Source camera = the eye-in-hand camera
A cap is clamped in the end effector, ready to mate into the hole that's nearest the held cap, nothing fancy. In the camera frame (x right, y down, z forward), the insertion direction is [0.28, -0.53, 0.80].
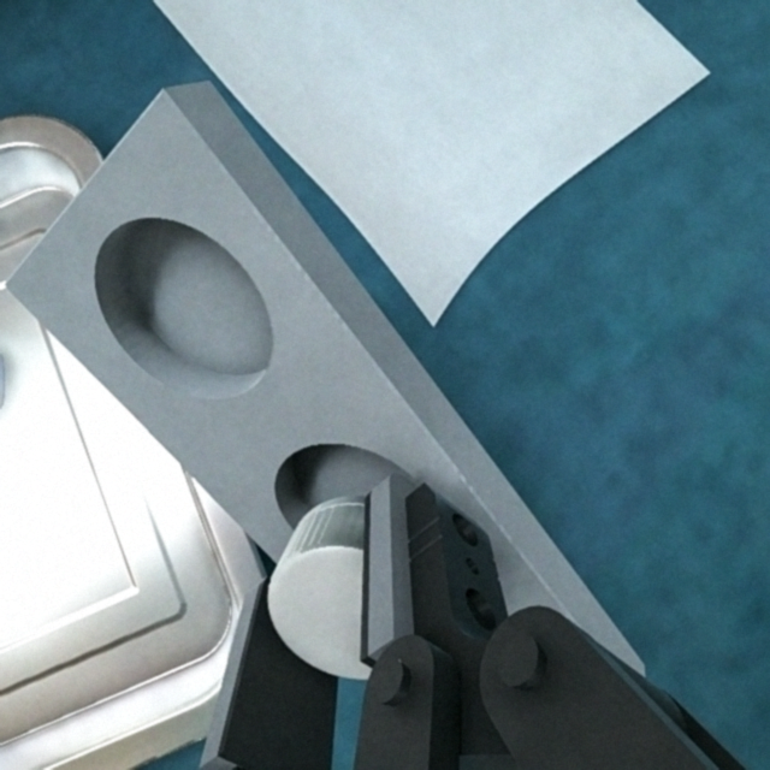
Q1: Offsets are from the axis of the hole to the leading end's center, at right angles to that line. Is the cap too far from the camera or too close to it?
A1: Too far from the camera, by 2.7 mm.

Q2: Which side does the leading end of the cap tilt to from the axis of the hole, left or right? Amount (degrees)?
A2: 2.3° left

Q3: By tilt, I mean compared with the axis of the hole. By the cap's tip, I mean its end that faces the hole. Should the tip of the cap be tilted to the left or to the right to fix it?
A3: The tip should be tilted to the right.

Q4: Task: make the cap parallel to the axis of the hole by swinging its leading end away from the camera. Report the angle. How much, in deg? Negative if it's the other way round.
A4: -14.5

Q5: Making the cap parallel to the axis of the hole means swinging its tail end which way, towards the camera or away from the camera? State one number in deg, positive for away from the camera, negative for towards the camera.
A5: 14.5

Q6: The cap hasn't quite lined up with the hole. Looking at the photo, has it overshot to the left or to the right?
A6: It has overshot to the right.

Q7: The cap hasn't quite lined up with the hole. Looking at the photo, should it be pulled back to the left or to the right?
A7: It should be pulled back to the left.

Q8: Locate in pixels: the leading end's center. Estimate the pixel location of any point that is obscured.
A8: (364,561)

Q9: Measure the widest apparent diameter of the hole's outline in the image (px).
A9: 172

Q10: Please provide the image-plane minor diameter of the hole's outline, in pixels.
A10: 114

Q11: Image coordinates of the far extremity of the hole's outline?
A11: (334,559)

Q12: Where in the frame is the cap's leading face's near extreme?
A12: (390,501)

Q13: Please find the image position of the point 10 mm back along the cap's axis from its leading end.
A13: (354,594)

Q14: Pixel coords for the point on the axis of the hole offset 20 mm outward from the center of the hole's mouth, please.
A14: (319,584)

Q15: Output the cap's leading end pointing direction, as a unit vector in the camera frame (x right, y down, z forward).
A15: [0.17, -0.34, 0.93]

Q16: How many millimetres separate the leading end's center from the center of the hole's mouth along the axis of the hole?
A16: 8.9 mm

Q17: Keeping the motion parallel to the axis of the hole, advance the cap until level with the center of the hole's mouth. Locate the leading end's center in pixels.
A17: (377,530)
